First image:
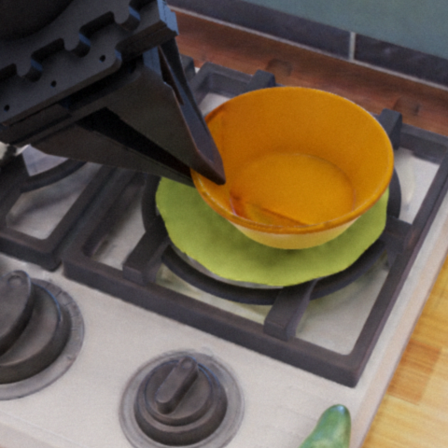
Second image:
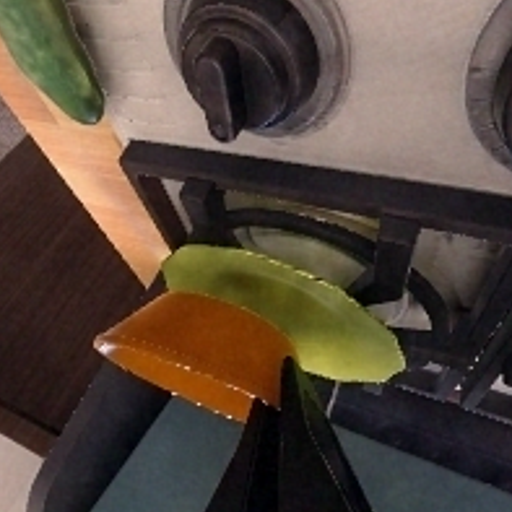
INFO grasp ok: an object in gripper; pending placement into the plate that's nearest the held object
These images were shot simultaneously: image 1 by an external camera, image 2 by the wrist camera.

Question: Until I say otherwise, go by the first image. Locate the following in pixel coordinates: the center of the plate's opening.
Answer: [278, 187]
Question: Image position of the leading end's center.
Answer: [291, 201]
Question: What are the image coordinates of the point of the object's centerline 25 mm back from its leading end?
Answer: [291, 156]
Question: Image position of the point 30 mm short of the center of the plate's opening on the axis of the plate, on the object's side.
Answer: [277, 138]
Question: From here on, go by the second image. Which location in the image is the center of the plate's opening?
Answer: [274, 324]
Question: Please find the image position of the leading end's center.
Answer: [229, 324]
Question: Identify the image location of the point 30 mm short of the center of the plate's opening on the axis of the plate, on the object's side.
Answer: [244, 395]
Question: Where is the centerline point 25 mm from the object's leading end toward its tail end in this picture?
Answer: [202, 389]
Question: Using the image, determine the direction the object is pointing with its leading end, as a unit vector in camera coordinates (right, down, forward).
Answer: [0.34, -0.82, 0.45]
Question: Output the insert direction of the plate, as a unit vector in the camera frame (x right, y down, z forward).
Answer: [0.40, -0.78, 0.49]
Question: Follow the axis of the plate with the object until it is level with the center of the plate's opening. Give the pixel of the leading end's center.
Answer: [241, 300]
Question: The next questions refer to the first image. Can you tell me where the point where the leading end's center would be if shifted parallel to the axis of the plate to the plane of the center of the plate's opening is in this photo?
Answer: [291, 218]
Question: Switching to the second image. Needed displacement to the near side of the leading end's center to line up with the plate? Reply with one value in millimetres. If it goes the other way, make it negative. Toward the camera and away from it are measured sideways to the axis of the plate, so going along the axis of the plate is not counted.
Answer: -8.1
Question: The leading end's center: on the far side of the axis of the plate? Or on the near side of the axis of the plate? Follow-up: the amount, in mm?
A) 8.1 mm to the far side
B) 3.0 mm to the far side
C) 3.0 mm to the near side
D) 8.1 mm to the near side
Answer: D
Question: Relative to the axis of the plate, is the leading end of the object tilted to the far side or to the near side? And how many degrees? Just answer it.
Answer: near side, 3 degrees
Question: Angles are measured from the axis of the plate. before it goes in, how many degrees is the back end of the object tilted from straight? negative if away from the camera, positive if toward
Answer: -3°
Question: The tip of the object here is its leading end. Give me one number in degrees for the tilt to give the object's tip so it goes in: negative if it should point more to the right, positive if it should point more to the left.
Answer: -4°
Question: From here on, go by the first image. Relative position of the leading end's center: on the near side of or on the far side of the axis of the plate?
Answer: near side
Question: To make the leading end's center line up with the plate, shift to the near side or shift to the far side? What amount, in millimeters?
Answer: far side, 17.1 mm
